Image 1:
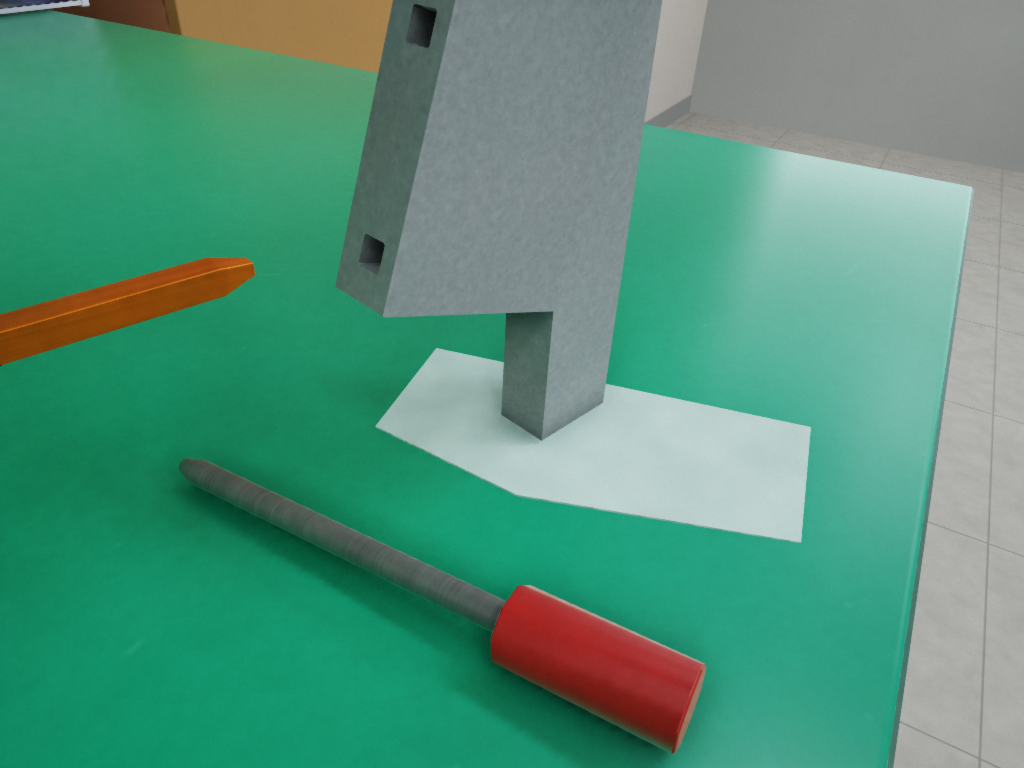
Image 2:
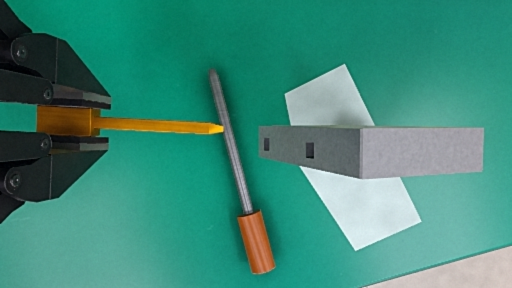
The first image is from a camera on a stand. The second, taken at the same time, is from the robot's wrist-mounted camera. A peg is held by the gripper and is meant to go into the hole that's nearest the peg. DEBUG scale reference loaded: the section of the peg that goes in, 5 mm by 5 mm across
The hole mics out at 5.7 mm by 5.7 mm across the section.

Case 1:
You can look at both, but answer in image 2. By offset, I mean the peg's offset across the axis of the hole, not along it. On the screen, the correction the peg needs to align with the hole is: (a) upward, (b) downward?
(b) downward

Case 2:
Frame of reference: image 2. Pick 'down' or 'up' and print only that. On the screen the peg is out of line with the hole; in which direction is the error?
up

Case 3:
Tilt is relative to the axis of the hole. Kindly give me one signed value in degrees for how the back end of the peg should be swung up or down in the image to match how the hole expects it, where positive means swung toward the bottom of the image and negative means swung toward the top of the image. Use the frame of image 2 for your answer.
+4°

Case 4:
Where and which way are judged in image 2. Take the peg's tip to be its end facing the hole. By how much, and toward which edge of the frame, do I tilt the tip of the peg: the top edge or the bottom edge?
4° toward the top edge

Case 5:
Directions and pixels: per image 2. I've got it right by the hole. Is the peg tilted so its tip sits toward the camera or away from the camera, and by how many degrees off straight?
Tip toward the camera, 19°

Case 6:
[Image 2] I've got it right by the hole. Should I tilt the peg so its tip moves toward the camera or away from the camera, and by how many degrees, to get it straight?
Tip away from the camera, 19°

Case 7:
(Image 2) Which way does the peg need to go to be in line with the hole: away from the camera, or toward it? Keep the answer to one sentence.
It needs to go toward the camera.

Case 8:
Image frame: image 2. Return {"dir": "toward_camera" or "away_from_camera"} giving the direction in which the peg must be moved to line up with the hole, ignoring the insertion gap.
{"dir": "toward_camera"}
